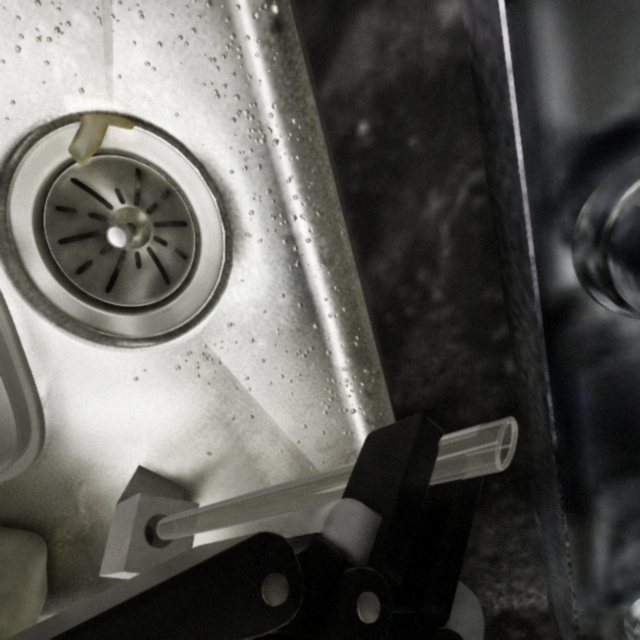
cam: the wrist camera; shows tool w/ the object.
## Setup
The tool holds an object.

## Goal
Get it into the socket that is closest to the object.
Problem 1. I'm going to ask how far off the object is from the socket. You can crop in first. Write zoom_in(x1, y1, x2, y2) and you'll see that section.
zoom_in(100, 490, 200, 590)
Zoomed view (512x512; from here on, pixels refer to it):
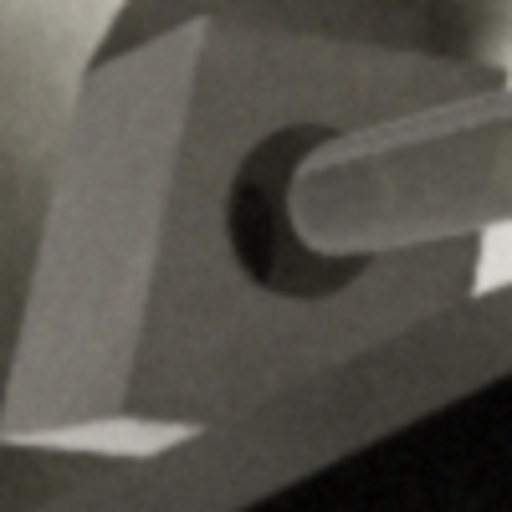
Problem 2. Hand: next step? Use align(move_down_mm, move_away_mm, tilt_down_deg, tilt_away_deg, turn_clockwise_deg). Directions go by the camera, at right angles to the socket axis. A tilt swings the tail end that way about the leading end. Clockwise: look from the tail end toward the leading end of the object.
align(0.2, -1.8, -1, 0, 0)
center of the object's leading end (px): [339, 198]
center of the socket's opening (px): [307, 210]
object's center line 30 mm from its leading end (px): [461, 167]
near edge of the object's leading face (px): [286, 214]
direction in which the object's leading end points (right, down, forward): [-0.56, 0.37, 0.74]
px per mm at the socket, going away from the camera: 10.7
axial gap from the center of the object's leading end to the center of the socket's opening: 4 mm
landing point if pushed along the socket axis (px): [325, 202]
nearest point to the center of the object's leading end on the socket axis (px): [322, 205]
